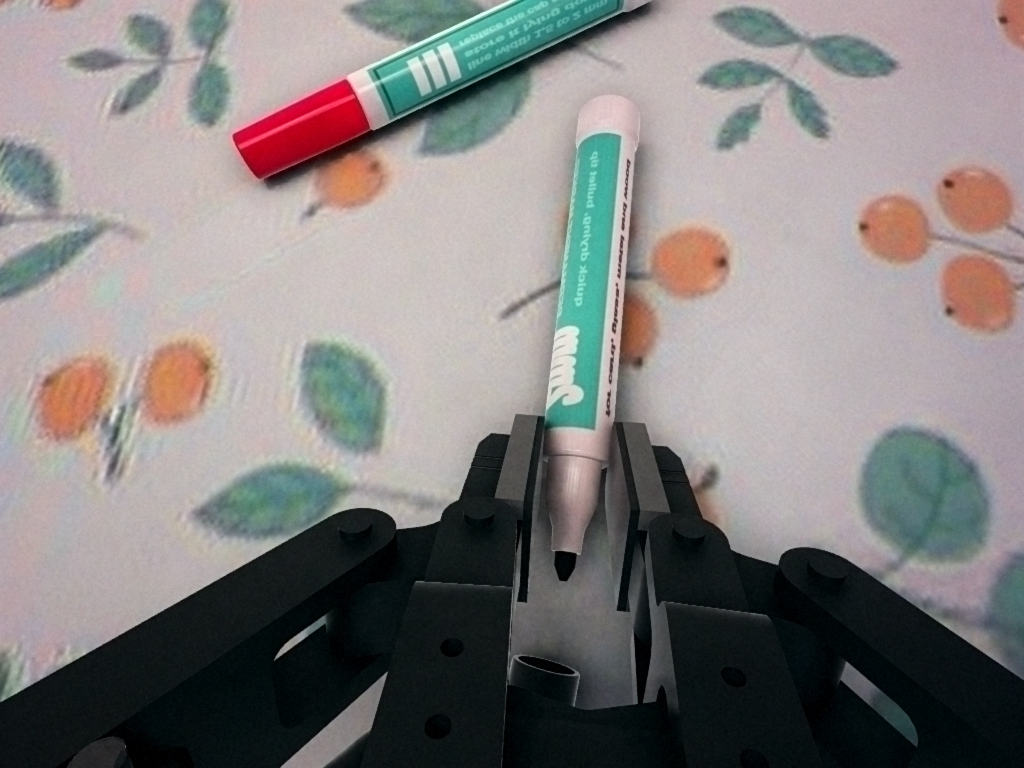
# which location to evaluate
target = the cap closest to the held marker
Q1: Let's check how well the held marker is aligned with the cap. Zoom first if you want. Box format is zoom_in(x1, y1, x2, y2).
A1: zoom_in(340, 400, 650, 710)
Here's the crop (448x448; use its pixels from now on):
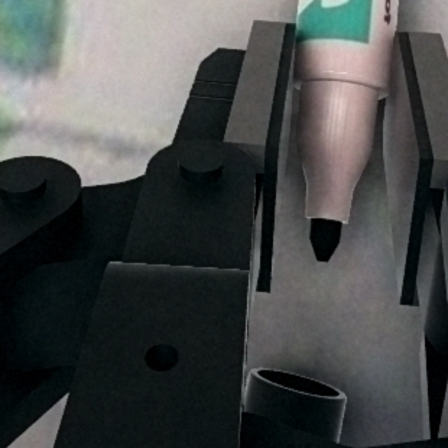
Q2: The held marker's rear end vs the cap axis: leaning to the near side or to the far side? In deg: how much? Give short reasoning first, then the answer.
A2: Leading end at (322,261)
30 mm back along its center line: (341,65)
If it were straight, that would be at (361,66)
The difference has a component of 1.9 px to the far side
At about 1.2 px/mm, that's 1.9 / 1.2 = 1.6 mm
Its rear end leans asin(1.6 / 30) = 3° that way, so its leading end points to the near side
Answer: Far side, 3 deg
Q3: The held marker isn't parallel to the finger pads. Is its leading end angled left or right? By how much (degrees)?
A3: Left, 2 deg
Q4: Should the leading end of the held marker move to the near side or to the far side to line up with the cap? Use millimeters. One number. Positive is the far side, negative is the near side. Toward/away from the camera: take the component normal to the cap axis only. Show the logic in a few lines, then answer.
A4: Leading end at (322,261), cap at (298,382)
Gap along the axis ≈ 18.4 mm
Pushed straight in, it lands at (296,393)
Its miss has a component of 11.2 px to the near side
Scale that way ≈ 1.24 px/mm
Offset = 11.2 / 1.24 = 9.0 mm
Answer: 9.0
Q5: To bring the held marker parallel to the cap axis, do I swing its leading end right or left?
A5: Left
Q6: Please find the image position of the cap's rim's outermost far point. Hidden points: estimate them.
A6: (299,375)
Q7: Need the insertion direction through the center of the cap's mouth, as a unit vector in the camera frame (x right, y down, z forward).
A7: [-0.23, 0.94, -0.27]
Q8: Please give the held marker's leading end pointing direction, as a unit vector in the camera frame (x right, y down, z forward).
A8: [-0.13, 0.93, -0.33]
